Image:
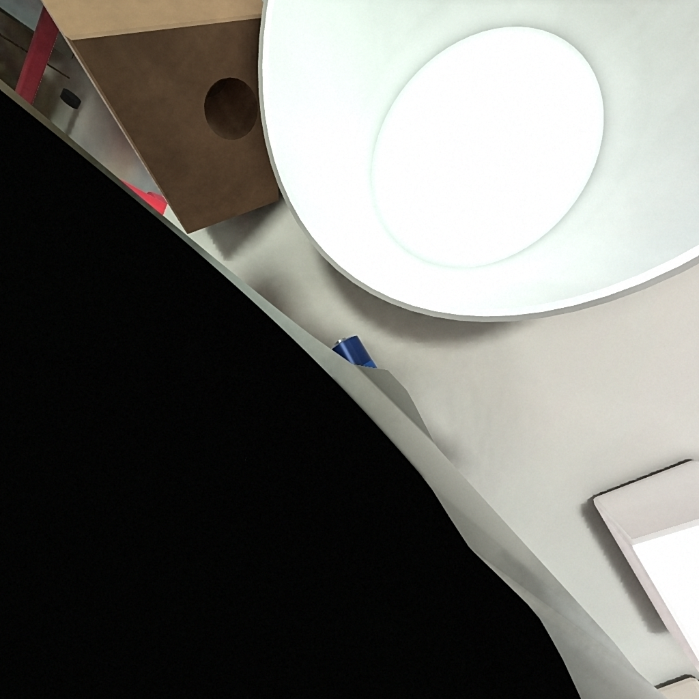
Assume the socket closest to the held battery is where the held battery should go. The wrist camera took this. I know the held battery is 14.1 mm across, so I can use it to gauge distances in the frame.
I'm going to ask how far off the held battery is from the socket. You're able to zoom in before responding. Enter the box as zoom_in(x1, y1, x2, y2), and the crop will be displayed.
zoom_in(100, 10, 500, 410)
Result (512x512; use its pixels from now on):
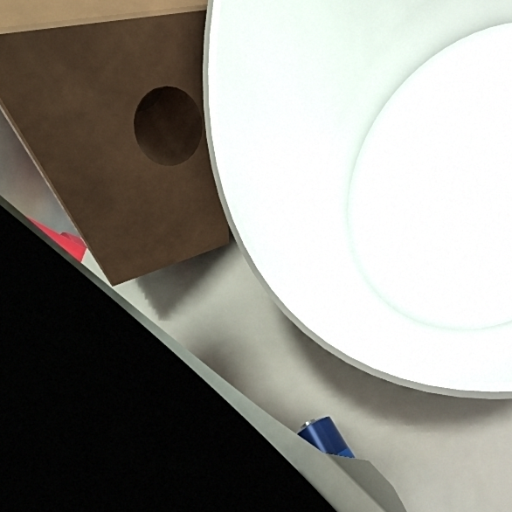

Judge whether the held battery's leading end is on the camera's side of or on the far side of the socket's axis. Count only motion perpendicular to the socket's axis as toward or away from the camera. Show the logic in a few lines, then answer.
Leading end at (307, 423), socket at (170, 129)
Gap along the axis ≈ 82.3 mm
Pushed straight in, it lands at (167, 208)
Its miss has a component of 61.3 px away from the camera
Scale that way ≈ 3.37 px/mm
Offset = 61.3 / 3.37 = 18.2 mm
Answer: Far side

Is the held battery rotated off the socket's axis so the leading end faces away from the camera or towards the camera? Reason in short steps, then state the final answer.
If it were straight, the held battery would be seen about 86° from end-on
It's seen about 80° from end-on
Its tail end leans 86 - 80 = 6° towards the camera, so its leading end points away from the camera
Answer: Away

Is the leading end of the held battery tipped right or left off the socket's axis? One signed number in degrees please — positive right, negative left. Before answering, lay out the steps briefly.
Leading end at (307, 423)
10 mm back along its center line: (324, 450)
If it were straight, that would be at (324, 450)
The difference has a component of 0.5 px left
At about 3.2 px/mm, that's 0.5 / 3.2 = 0.2 mm
Its tail end leans asin(0.2 / 10) = 1° that way, so its leading end points right
Answer: 1

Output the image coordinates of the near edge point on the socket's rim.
(148, 91)

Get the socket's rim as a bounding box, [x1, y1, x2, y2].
[133, 86, 202, 165]

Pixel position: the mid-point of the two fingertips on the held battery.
(334, 477)

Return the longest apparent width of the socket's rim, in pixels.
80 px

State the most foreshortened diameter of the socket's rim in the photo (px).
68 px

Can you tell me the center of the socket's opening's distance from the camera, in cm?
12.1 cm

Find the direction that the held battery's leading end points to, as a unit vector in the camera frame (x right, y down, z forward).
[-0.52, -0.84, 0.12]
